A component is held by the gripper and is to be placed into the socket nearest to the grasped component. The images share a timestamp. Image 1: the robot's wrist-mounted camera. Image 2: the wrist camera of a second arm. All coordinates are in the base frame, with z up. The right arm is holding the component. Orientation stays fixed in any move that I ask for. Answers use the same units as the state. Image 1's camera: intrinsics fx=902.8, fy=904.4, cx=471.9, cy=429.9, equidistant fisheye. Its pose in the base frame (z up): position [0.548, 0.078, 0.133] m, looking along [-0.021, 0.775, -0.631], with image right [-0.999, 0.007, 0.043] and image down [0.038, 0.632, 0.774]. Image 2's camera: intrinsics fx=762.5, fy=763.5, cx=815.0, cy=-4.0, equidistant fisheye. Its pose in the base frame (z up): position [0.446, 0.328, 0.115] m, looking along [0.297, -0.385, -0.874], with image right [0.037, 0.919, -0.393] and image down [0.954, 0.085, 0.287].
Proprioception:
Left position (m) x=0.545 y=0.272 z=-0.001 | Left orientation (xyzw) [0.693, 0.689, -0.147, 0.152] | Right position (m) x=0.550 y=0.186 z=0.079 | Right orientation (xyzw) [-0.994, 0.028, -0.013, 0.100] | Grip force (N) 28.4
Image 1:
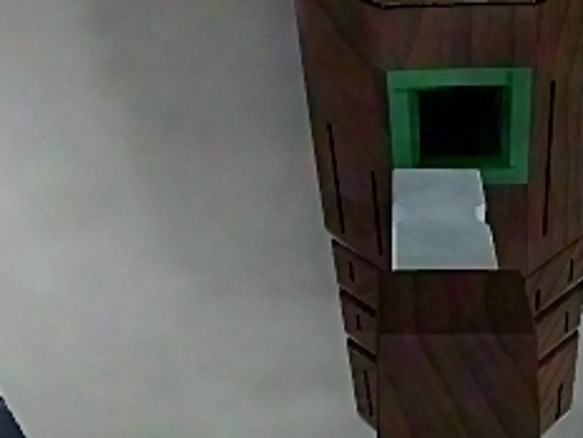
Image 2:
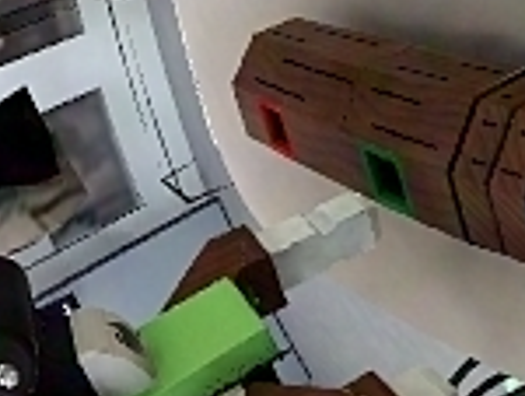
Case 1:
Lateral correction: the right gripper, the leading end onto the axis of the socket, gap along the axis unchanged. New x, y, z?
x=0.546 y=0.181 z=0.079
